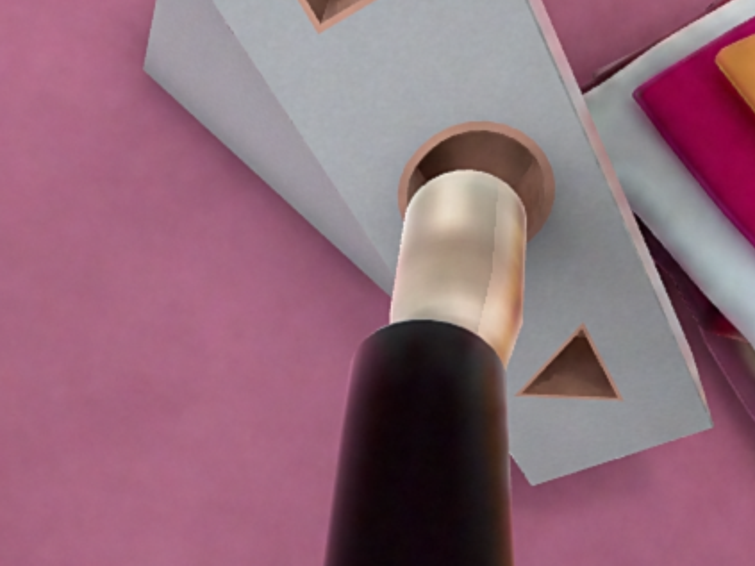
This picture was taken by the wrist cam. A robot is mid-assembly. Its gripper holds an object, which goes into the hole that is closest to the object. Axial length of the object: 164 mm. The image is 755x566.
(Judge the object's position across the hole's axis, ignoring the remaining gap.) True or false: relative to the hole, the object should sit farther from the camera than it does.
True

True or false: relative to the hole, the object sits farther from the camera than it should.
False

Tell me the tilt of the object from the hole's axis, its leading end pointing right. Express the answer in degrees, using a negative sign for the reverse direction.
0

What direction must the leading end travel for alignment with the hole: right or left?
Right

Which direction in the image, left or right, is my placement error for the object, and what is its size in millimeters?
Left, 2.2 mm

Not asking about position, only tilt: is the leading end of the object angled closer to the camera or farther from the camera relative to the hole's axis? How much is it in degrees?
2° closer

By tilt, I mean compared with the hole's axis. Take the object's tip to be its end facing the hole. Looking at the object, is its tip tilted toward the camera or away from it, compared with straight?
toward

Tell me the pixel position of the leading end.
(464, 221)

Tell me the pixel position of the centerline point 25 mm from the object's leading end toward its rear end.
(463, 299)

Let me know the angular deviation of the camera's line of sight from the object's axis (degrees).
32

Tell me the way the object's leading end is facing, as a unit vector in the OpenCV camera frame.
[0.06, -0.70, 0.71]

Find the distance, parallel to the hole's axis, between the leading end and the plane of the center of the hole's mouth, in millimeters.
15.7 mm

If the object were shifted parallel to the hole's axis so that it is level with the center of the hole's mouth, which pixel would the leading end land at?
(464, 182)
